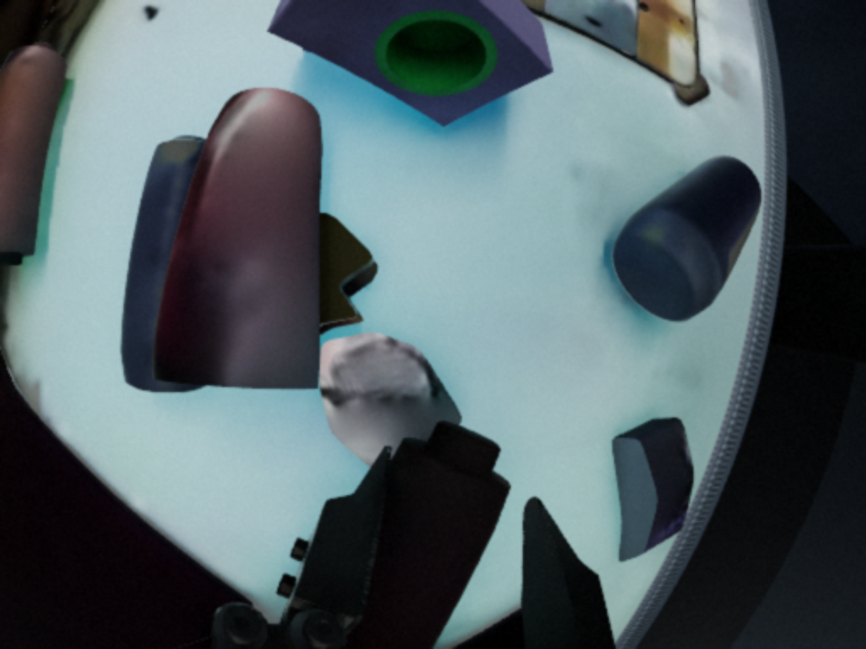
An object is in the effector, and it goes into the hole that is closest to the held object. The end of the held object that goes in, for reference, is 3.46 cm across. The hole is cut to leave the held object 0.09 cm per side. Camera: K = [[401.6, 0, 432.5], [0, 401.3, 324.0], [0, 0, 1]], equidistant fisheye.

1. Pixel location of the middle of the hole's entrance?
x=436, y=57

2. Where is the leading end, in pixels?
x=470, y=433

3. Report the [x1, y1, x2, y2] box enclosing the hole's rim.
[385, 19, 486, 89]

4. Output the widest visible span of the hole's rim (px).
101 px

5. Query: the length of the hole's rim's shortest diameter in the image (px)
69 px

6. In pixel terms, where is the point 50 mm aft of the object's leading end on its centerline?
x=398, y=582

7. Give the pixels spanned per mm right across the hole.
2.8

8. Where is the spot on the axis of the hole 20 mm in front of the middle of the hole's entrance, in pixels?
x=435, y=94

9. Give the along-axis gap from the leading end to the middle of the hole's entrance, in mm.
127.3 mm

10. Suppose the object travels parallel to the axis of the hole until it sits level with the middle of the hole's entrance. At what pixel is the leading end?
x=466, y=63

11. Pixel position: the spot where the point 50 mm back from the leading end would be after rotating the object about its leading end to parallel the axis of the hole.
x=465, y=598

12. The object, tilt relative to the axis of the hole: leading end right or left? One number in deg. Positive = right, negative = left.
+23

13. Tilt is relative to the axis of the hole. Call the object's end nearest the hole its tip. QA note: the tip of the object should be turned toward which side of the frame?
Left

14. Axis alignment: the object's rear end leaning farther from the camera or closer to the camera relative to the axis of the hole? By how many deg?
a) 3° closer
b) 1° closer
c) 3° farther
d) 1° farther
c

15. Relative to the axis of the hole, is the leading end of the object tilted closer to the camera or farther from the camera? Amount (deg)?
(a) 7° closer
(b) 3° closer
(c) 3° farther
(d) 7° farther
b

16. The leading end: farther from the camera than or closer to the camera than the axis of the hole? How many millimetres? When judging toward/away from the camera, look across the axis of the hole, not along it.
Farther, 3.5 mm
